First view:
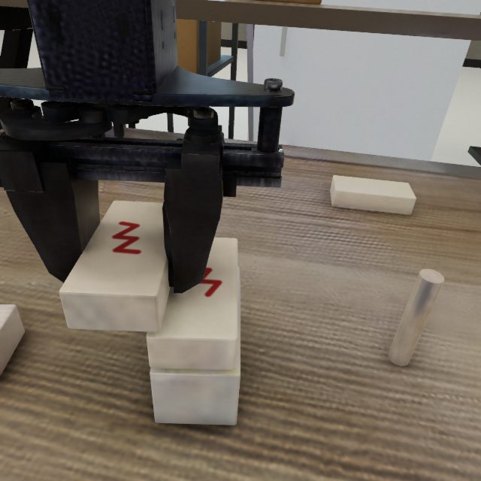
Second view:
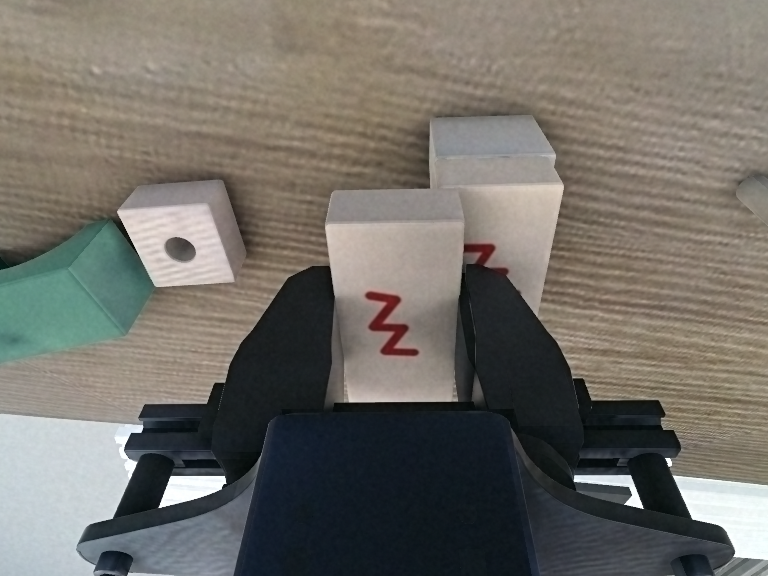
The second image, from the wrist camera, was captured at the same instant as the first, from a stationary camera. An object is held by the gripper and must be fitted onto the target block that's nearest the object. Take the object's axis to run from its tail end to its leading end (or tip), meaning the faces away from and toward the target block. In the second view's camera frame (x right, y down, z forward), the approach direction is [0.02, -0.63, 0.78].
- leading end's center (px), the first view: (135, 273)
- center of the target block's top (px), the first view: (199, 278)
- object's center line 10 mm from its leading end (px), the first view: (132, 251)
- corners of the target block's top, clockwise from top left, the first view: (172, 234), (238, 237), (238, 340), (144, 337)
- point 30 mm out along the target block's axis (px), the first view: (199, 208)
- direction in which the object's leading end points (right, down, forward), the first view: [-0.06, 0.84, 0.53]
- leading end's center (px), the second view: (397, 290)
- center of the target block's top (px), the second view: (489, 288)
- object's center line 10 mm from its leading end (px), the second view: (397, 315)
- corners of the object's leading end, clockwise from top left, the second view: (331, 189), (458, 185), (447, 366), (351, 367)
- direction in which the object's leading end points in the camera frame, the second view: [0.02, -0.62, 0.78]
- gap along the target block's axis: 0.7 mm
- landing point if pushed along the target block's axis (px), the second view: (397, 288)
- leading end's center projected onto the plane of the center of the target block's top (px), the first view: (135, 274)
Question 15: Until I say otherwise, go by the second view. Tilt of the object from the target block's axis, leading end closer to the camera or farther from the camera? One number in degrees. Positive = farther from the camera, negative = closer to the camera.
0
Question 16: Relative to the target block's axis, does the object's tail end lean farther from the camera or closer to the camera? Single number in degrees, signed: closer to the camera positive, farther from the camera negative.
0
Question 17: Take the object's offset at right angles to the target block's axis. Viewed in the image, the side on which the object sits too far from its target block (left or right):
Left
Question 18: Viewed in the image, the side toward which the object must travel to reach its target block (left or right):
Right
